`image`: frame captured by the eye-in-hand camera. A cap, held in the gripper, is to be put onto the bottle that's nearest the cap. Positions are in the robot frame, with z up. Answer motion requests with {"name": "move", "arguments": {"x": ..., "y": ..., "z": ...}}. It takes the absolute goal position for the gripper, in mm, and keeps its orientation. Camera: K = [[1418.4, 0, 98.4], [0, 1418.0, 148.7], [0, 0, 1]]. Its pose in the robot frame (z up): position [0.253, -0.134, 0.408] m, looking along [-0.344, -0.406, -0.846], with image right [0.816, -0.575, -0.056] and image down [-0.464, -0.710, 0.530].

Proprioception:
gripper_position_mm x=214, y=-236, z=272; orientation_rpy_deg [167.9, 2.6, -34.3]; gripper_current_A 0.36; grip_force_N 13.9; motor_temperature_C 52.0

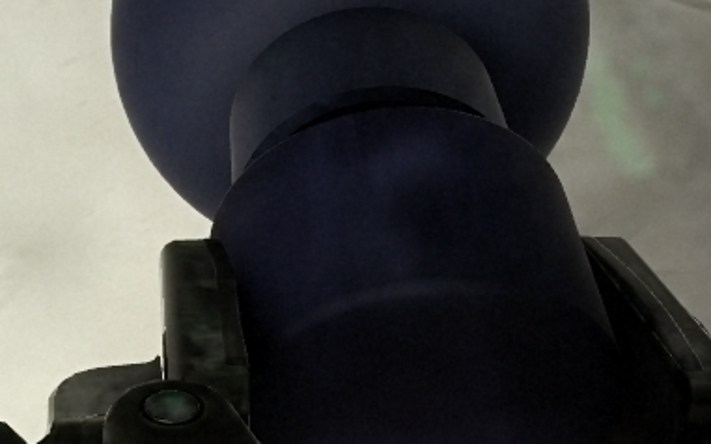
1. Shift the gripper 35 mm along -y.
{"name": "move", "arguments": {"x": 214, "y": -271, "z": 272}}
